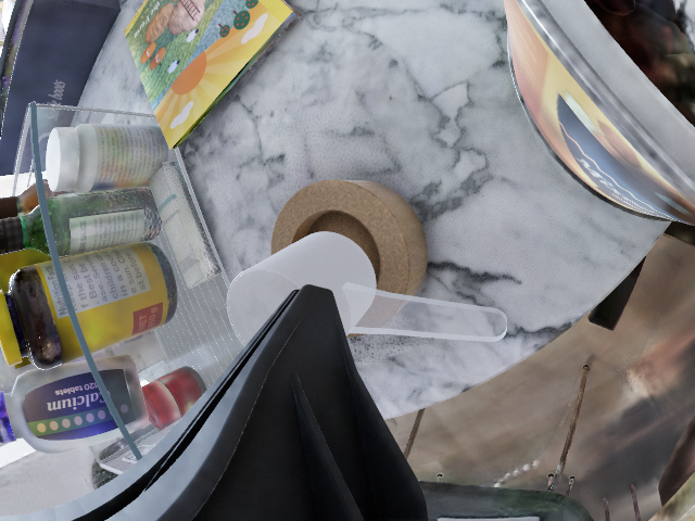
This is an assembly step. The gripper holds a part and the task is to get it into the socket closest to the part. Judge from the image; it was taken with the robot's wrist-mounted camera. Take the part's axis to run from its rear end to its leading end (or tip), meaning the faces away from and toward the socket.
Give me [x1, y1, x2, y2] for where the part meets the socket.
[230, 130, 450, 350]
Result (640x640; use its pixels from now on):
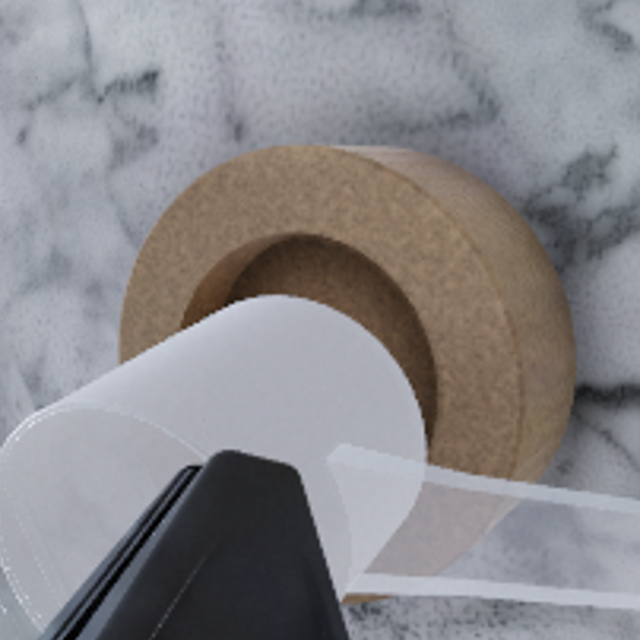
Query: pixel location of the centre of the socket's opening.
(296, 383)
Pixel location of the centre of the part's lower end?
(302, 424)
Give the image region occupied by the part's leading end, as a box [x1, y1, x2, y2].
[189, 295, 428, 543]
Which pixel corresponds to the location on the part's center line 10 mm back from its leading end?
(272, 449)
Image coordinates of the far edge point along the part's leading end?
(206, 461)
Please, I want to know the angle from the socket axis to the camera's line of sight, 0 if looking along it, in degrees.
33
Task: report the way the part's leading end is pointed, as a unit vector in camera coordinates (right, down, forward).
[0.43, -0.35, 0.83]
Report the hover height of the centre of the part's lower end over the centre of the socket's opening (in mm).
5
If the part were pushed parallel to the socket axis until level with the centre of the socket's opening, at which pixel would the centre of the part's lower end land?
(318, 417)
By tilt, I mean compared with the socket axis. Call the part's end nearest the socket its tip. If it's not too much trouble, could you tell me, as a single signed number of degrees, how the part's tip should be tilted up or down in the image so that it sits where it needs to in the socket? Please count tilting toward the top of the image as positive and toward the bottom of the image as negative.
-9°
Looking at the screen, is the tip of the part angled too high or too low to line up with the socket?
Too high
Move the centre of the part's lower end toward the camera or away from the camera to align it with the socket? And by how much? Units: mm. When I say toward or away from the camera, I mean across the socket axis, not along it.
1 mm away
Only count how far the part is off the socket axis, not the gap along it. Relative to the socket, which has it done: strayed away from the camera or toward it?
toward
